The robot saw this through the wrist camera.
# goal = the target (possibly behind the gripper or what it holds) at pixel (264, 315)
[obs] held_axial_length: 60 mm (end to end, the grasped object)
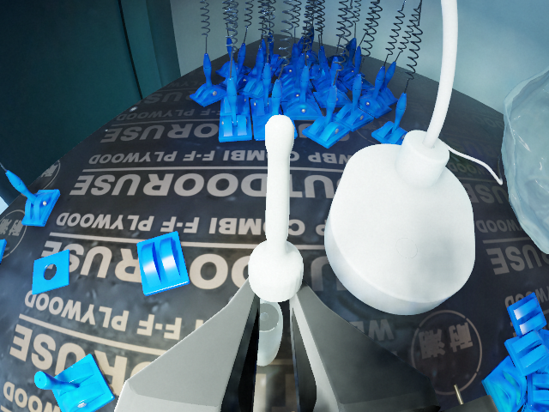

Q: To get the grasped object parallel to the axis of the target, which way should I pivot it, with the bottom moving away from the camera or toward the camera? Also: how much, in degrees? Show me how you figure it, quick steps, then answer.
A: If it were straight, the grasped object would be seen about 24° from end-on
It's seen about 26° from end-on
Its tail end leans 26 - 24 = 2° away from the camera, so its bottom points toward the camera
So: Away, 2 deg
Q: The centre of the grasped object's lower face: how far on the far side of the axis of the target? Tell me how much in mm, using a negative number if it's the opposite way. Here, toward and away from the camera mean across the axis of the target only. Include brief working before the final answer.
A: Bottom at [275, 277], target at [264, 315]
Gap along the axis ≈ 35.1 mm
Pushed straight on, it lands at [273, 309]
Its miss has a component of 6.8 px away from the camera
Scale that way ≈ 2.08 px/mm
Offset = 6.8 / 2.08 = 3.3 mm
So: 3.3
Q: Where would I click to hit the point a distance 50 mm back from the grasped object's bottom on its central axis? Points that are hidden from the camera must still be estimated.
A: [278, 163]
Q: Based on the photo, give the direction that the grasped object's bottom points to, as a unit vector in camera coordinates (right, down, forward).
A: [-0.01, 0.65, 0.76]
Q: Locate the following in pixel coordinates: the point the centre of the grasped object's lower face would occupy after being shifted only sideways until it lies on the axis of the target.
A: [263, 286]
